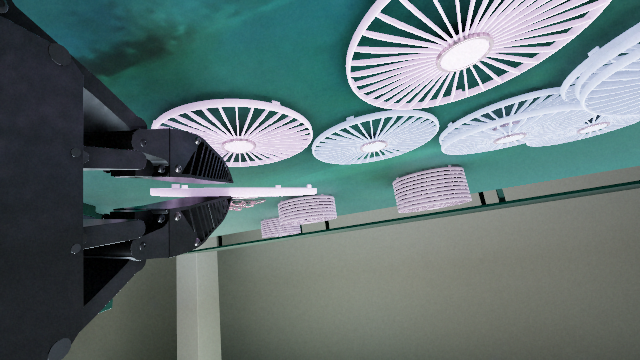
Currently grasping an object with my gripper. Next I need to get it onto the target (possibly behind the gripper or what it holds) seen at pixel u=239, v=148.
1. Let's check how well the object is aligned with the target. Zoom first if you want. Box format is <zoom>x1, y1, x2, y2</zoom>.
<zoom>120, 70, 360, 310</zoom>
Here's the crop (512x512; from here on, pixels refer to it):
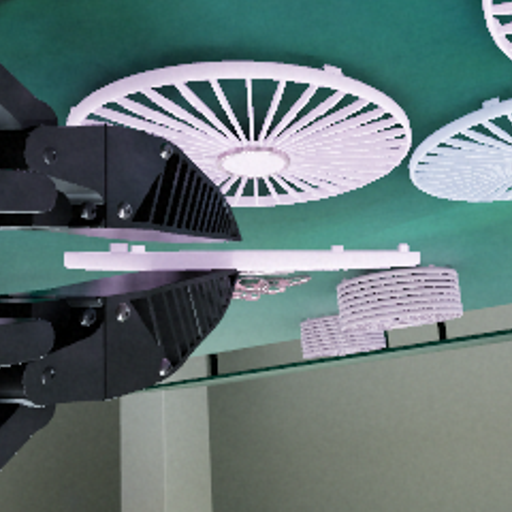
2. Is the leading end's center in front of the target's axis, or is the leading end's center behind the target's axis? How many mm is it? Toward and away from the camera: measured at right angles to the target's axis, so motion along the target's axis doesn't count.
Can't tell exactly from this view: probably between 2.0 mm behind and 13.0 mm behind. A closer look or another angle would help.
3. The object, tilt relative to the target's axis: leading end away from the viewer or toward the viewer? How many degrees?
14° toward
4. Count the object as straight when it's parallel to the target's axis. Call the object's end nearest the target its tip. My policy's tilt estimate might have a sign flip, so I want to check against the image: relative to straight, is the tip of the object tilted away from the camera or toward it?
The tip is tilted toward the camera.
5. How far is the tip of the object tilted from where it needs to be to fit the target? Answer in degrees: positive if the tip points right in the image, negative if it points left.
+4°
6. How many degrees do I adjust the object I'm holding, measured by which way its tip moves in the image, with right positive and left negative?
-4°
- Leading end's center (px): x=257, y=244
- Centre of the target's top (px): x=253, y=166
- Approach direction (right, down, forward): [-0.13, -0.96, 0.23]
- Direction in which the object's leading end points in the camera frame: [0.00, -1.00, 0.03]
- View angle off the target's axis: 68°
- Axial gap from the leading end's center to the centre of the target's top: 34.8 mm
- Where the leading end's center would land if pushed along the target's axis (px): x=252, y=169
